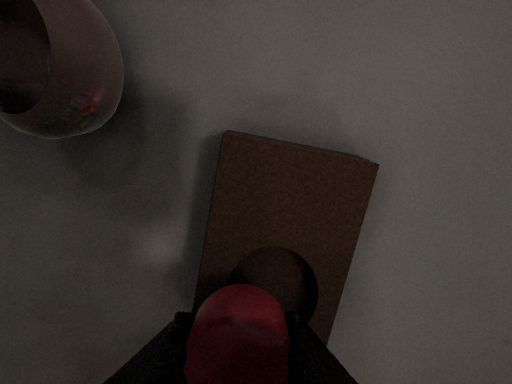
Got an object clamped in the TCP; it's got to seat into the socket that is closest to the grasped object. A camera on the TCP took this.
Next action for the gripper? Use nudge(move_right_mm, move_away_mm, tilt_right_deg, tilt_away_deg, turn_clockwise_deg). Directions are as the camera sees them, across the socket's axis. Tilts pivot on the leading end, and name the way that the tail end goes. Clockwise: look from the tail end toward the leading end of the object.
nudge(9.7, -5.9, 1, 1, 0)
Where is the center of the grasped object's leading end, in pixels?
(239,337)
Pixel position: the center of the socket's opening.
(270,299)
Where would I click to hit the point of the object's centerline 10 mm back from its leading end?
(237,363)
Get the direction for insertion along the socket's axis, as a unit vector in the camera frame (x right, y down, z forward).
[-0.01, -0.24, 0.97]
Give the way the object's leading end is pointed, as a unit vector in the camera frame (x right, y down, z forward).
[0.00, -0.23, 0.97]
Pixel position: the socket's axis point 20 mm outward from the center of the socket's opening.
(274,343)
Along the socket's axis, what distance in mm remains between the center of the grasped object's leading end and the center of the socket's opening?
10.0 mm
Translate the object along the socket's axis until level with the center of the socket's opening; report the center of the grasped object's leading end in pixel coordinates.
(240,316)
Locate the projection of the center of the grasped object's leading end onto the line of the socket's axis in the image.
(272,319)
